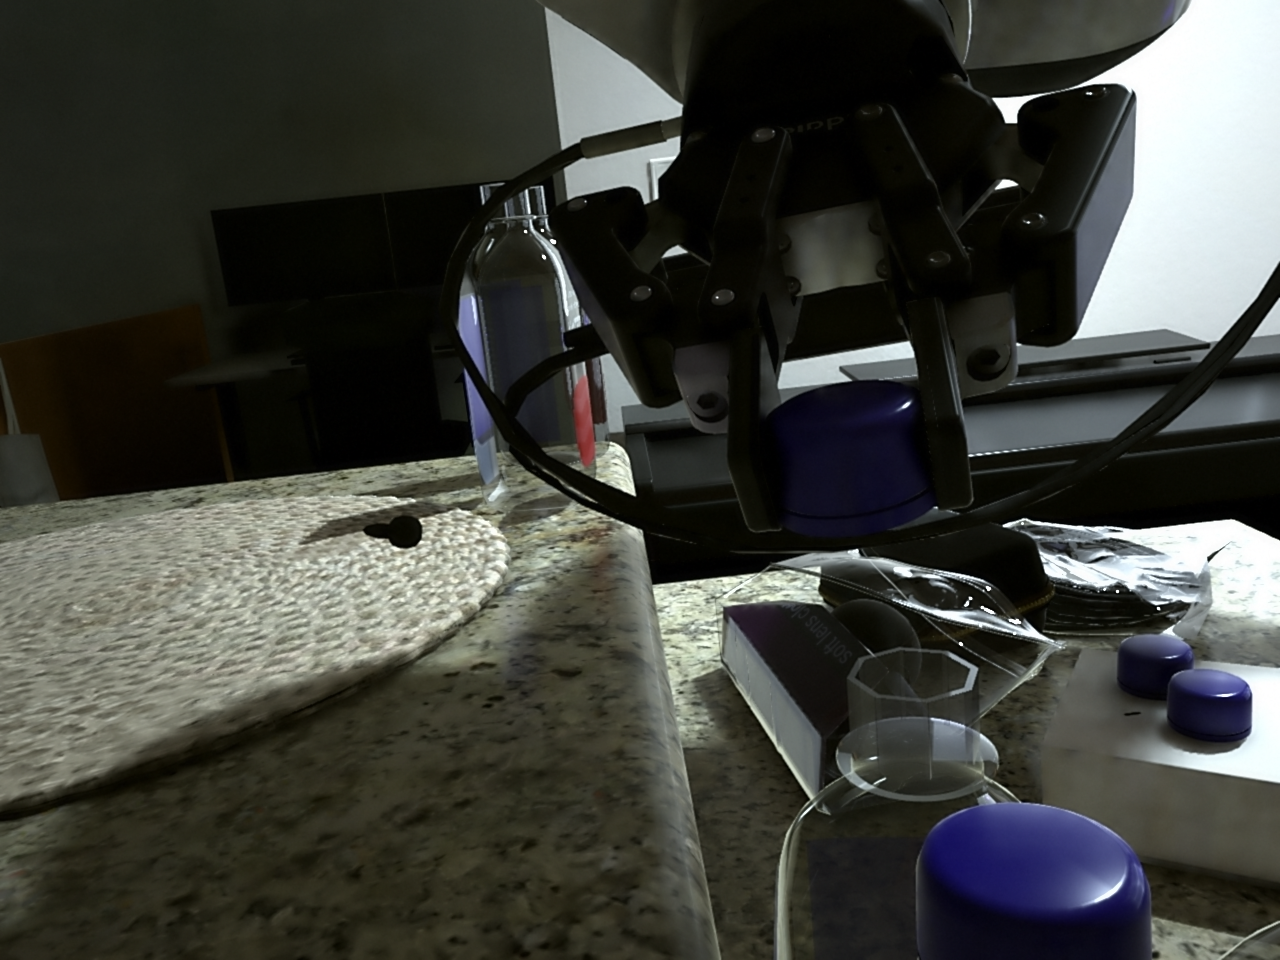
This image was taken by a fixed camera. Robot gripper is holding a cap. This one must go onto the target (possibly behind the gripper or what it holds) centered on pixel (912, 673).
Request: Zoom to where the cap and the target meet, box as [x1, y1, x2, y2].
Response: [530, 230, 1090, 790]
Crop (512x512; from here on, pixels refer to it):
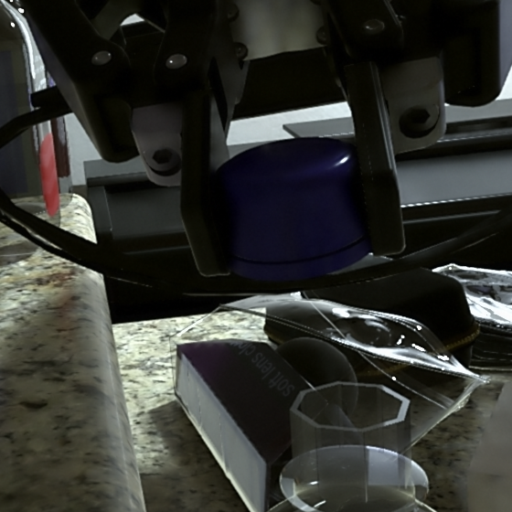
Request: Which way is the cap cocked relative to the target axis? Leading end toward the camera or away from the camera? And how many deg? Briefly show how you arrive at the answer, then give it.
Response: Leading end at [300, 248]
20 mm back along its center line: [284, 156]
If it were straight, that would be at [295, 152]
The difference has a component of 2.2 px toward the camera
At about 0.93 px/mm, that's 2.2 / 0.93 = 2.4 mm
Its top leans asin(2.4 / 20) = 7° that way, so its leading end points away from the camera
Final answer: Away, 7 degrees
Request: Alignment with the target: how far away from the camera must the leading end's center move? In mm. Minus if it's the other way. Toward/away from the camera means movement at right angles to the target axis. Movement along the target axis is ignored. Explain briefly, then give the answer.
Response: Leading end at [300, 248], target at [349, 405]
Gap along the axis ≈ 36.9 mm
Pushed straight on, it lands at [308, 413]
Its miss has a component of 7.7 px toward the camera
Scale that way ≈ 2.02 px/mm
Offset = 7.7 / 2.02 = 3.8 mm
Final answer: +3.8
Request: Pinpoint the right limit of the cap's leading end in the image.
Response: [377, 237]
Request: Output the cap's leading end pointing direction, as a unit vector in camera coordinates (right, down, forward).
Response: [0.23, 0.92, 0.33]
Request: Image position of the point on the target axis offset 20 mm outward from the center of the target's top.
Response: [345, 318]
